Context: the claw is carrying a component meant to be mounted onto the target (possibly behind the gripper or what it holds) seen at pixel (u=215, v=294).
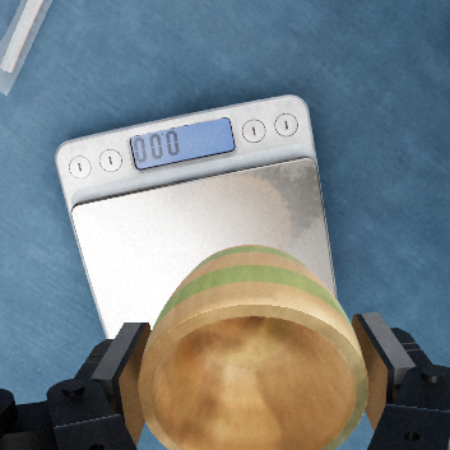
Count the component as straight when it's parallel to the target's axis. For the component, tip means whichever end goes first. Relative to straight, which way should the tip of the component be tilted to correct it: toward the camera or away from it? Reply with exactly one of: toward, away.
away
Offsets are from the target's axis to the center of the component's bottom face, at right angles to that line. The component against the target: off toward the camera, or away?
toward the camera
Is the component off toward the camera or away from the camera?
toward the camera
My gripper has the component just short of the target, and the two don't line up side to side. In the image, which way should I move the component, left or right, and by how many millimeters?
Left, 12 mm
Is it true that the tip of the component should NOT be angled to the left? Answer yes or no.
no
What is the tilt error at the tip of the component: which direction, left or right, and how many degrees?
Right, 4°
